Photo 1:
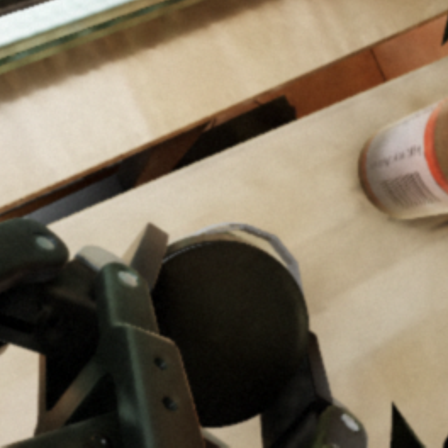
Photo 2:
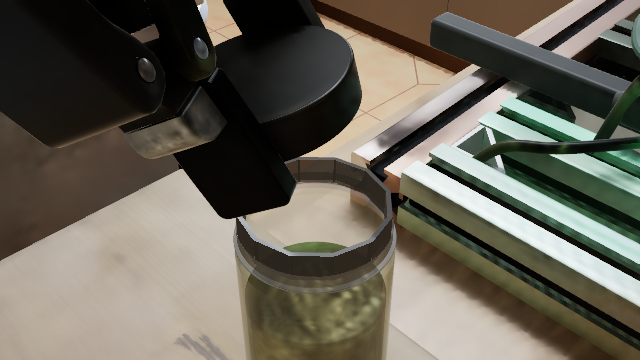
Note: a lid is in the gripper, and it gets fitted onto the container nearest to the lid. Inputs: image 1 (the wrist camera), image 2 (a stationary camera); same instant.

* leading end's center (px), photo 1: (211, 321)
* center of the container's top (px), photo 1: (240, 292)
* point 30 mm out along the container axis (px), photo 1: (266, 295)
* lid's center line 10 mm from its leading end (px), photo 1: (216, 332)
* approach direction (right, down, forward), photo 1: [-0.26, 0.15, 0.95]
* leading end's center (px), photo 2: (271, 110)
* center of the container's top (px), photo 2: (314, 202)
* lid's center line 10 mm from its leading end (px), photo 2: (261, 79)
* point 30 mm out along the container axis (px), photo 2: (313, 112)
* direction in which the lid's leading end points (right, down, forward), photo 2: [0.21, 0.76, 0.61]
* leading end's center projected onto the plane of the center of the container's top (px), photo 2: (274, 178)
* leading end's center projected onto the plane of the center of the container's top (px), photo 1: (196, 316)
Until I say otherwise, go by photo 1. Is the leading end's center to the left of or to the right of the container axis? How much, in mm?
left, 14.3 mm
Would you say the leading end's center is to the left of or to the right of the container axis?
left
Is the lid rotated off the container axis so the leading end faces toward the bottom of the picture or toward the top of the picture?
up
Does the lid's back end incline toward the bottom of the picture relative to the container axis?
yes
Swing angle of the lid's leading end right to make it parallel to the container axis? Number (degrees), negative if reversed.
-3.0
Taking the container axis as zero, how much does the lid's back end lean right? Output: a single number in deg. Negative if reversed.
-3.0
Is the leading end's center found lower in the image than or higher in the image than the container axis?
lower
